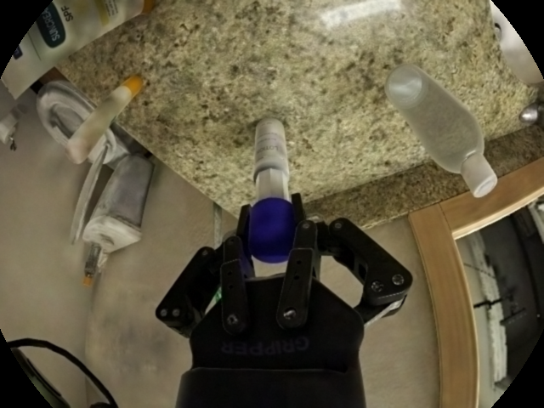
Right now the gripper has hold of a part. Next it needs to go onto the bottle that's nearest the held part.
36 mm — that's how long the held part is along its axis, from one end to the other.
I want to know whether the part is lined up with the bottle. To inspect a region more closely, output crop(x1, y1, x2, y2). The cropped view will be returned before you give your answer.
crop(190, 120, 340, 270)
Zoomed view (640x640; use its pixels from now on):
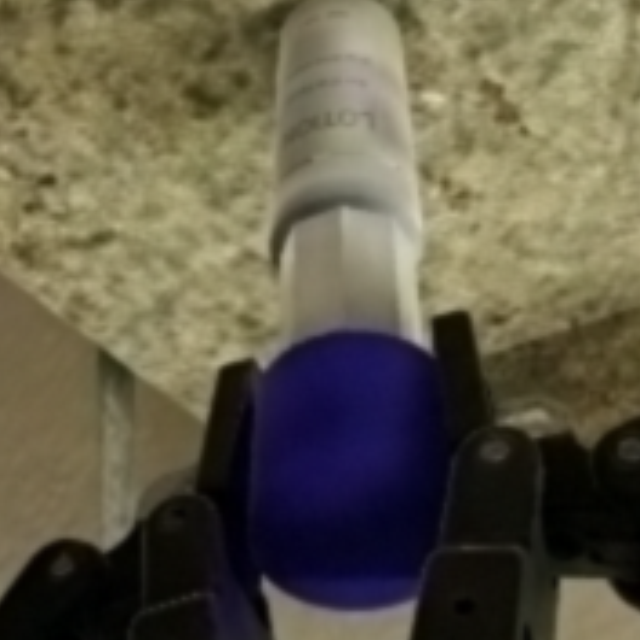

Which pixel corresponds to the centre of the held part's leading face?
(354, 404)

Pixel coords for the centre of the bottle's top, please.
(349, 370)

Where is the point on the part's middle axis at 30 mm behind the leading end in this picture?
(358, 538)

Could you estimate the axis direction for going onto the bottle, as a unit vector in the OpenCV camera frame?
[-0.03, -0.83, 0.56]

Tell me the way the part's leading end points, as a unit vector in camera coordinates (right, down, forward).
[-0.02, -0.68, 0.73]

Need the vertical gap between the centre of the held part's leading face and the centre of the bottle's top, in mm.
17.5 mm

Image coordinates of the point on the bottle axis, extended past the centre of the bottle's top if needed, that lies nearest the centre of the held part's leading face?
(352, 444)

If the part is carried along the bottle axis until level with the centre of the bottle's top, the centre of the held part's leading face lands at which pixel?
(351, 327)

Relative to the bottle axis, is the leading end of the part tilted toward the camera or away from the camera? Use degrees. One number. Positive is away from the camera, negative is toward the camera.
13

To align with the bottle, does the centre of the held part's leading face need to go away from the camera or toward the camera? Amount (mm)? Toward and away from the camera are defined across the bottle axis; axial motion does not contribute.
away, 15.0 mm

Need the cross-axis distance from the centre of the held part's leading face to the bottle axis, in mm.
15.0 mm
